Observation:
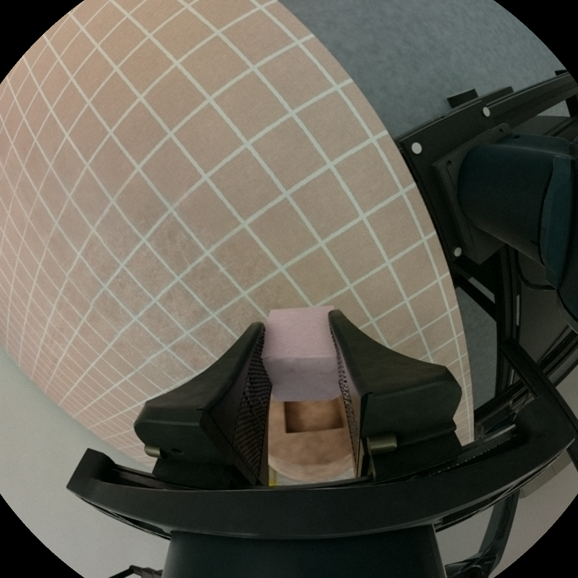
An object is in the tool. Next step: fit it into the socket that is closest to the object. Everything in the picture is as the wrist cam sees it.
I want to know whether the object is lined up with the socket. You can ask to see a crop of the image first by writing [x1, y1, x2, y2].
[210, 300, 390, 480]
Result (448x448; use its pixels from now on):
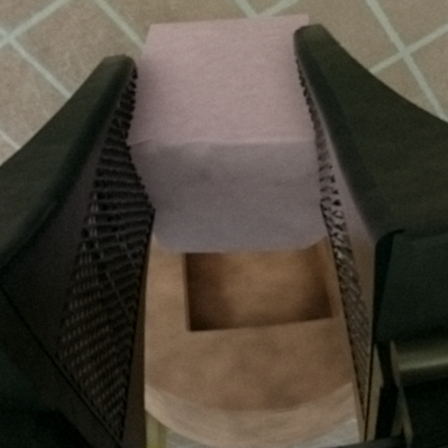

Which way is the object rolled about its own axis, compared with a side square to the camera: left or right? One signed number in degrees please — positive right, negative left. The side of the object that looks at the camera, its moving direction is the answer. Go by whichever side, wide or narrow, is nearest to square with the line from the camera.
-14

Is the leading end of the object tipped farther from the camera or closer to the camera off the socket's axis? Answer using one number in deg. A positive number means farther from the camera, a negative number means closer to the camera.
-1

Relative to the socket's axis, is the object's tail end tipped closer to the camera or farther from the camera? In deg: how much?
1 degree farther

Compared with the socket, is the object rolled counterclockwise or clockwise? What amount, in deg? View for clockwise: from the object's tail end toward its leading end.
9 degrees clockwise

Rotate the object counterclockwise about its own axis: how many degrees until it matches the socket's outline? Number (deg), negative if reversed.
9

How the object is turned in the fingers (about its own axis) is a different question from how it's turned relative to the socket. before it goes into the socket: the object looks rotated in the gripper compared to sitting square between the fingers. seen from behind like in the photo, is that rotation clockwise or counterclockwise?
clockwise

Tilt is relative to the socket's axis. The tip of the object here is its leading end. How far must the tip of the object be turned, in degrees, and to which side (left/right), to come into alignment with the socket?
6 degrees, left
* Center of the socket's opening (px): (253, 261)
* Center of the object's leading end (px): (248, 186)
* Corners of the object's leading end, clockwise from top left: (181, 135), (328, 125), (331, 250), (153, 253)
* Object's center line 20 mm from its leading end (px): (233, 120)
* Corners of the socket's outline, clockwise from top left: (179, 211), (316, 197), (341, 316), (180, 332)
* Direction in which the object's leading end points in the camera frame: [0.20, 0.87, 0.45]
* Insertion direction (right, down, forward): [0.10, 0.87, 0.48]
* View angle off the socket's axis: 34 degrees
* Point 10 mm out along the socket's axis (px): (252, 239)
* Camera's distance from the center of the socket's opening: 15.7 cm
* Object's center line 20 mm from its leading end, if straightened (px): (243, 120)
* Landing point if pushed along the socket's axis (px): (253, 261)
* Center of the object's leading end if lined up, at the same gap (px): (249, 187)
